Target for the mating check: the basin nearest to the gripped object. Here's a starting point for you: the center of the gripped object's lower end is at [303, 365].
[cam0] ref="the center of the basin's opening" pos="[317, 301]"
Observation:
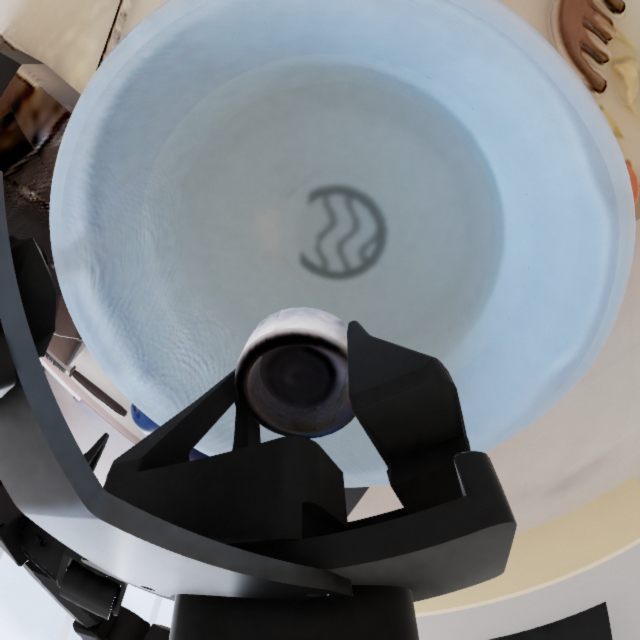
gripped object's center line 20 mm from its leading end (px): [299, 389]
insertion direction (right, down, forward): [0.10, -0.54, 0.84]
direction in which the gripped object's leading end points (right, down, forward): [0.05, -0.36, 0.93]
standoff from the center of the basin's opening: 6.2 mm
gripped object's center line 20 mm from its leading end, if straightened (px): [297, 396]
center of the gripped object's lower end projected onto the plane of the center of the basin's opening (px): [305, 356]
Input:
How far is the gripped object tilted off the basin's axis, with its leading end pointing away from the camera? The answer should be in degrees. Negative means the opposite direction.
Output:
12
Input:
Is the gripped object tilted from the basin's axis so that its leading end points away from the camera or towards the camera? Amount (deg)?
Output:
away, 12°
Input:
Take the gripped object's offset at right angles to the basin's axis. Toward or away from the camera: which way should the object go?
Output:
Toward the camera
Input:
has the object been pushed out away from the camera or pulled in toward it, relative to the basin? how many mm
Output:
pushed out away from the camera, 30.4 mm
